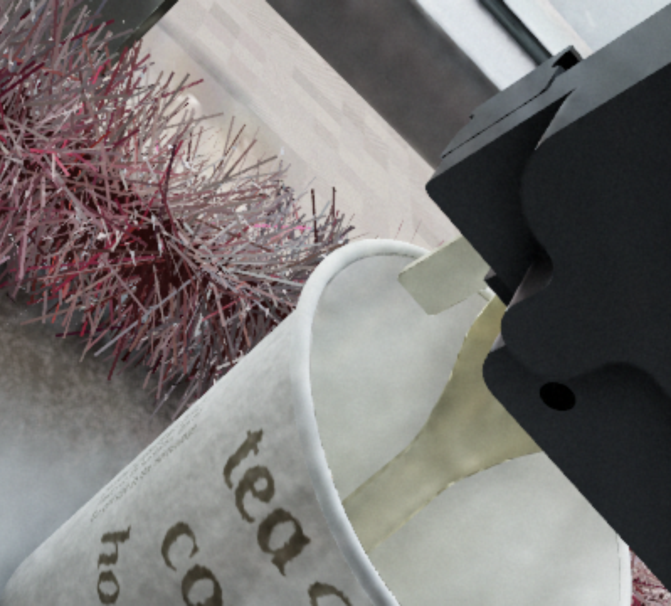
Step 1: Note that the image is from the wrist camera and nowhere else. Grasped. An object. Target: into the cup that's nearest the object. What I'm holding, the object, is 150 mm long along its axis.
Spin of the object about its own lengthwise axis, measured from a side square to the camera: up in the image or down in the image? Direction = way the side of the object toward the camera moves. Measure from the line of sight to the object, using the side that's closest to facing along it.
down
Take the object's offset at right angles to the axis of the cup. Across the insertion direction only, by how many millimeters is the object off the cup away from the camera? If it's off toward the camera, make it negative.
-4.6 mm
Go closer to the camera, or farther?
Farther.
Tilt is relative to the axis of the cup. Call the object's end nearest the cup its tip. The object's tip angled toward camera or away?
away
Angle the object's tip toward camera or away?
toward
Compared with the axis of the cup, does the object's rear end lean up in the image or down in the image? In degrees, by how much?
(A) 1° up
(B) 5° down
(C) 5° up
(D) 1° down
B
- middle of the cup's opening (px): (476, 453)
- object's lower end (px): (416, 292)
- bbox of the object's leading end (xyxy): [394, 267, 437, 318]
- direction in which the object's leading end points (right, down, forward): [-0.64, 0.36, 0.68]
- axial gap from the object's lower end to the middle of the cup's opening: 9.4 mm
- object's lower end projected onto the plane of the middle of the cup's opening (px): (378, 318)
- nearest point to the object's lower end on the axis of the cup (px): (517, 430)
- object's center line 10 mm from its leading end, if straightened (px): (459, 263)
